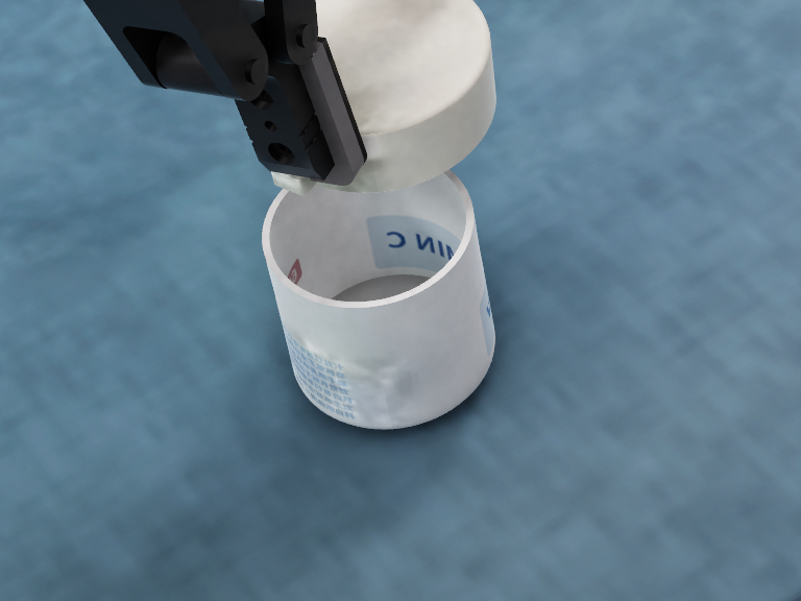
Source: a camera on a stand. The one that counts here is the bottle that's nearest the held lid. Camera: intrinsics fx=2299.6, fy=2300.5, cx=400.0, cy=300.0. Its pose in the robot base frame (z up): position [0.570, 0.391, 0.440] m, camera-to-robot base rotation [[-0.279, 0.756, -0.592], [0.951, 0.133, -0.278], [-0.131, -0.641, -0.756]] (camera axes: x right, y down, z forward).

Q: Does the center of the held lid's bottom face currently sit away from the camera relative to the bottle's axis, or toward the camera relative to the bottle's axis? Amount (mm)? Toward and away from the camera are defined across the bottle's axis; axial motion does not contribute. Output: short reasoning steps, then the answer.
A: Lower end at [381, 110], bottle at [367, 225]
Gap along the axis ≈ 10.4 mm
Pushed straight on, it lands at [387, 141]
Its miss has a component of 78.0 px away from the camera
Scale that way ≈ 3.15 px/mm
Offset = 78.0 / 3.15 = 24.8 mm
Answer: Away, 24.8 mm

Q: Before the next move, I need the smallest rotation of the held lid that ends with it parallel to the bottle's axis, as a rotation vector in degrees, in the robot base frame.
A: [-1, 1, 0]

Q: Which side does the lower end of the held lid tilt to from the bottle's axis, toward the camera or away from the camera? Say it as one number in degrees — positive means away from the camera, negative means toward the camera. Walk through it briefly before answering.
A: Lower end at [381, 110]
10 mm back along its center line: [375, 78]
If it were straight, that would be at [375, 79]
The difference has a component of 0.7 px away from the camera
At about 3.06 px/mm, that's 0.7 / 3.06 = 0.2 mm
Its upper end leans asin(0.2 / 10) = 1° that way, so its lower end points toward the camera
Answer: -1

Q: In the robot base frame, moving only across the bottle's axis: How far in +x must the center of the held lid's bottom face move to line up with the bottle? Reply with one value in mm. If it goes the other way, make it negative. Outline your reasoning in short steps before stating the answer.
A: Move right ≈ -8.4 mm, along [-0.42, 0.91, 0.00]
Move away from the camera ≈ -24.8 mm, along [-0.91, -0.42, 0.00]
x: -8.4 × -0.42 + -24.8 × -0.91 = 26.1 mm
Answer: 26.1

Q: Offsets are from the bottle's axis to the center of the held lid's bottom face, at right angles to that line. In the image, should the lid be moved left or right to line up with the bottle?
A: Left

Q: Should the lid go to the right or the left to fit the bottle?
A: It should go to the left.

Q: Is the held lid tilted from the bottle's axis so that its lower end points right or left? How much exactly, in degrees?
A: Right, 1 deg

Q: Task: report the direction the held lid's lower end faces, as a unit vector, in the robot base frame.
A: [0.02, 0.02, -1.00]
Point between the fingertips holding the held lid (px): [377, 69]
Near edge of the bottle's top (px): [383, 305]
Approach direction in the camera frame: [0.13, 0.64, 0.76]
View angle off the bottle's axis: 43 deg
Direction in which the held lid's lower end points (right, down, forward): [0.14, 0.66, 0.74]
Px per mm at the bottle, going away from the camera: 3.2
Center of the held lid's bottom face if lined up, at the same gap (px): [360, 194]
